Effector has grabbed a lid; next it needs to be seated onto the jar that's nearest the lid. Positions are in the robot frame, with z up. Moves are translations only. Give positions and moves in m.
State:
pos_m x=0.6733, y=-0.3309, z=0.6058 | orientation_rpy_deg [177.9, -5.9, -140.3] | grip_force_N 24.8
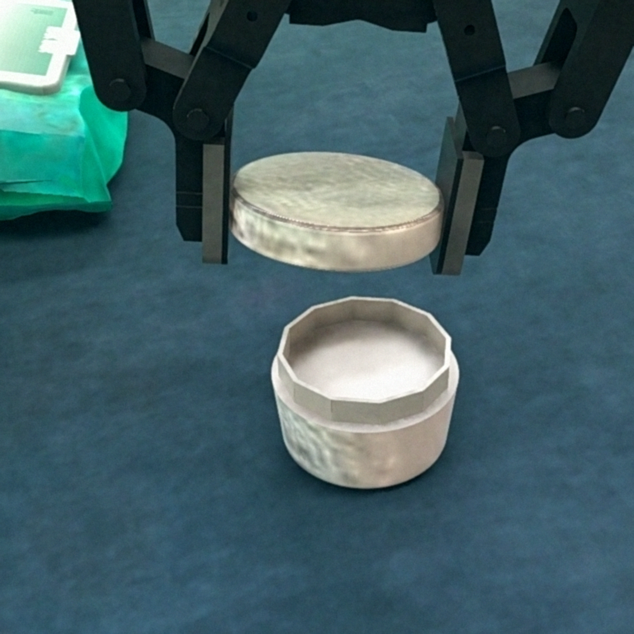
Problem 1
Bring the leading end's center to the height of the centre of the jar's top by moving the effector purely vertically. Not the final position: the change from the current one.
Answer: x=0.0000, y=0.0000, z=-0.0390
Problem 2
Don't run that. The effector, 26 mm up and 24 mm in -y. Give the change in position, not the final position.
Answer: x=0.0000, y=-0.0240, z=0.0260
